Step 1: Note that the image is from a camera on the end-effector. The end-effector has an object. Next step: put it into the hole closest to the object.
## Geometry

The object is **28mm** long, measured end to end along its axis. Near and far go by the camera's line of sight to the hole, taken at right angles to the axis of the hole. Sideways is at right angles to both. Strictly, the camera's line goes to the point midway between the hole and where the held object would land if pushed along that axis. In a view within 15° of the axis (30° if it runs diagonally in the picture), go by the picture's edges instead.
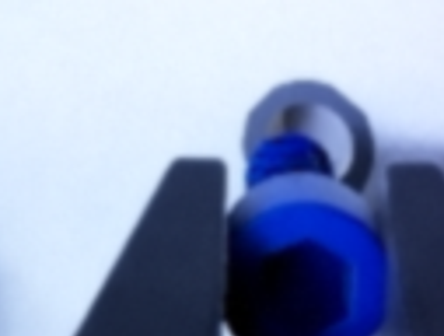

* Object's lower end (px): (289,175)
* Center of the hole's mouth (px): (308,147)
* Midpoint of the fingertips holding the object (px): (286,200)
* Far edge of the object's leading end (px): (267,212)
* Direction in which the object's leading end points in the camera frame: [-0.05, -0.12, 0.99]
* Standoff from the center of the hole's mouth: 8.0 mm
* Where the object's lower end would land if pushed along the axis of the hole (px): (305,149)
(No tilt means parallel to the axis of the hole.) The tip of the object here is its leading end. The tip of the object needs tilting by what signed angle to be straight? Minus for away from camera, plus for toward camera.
+8°
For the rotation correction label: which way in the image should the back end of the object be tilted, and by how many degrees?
Left, 10°
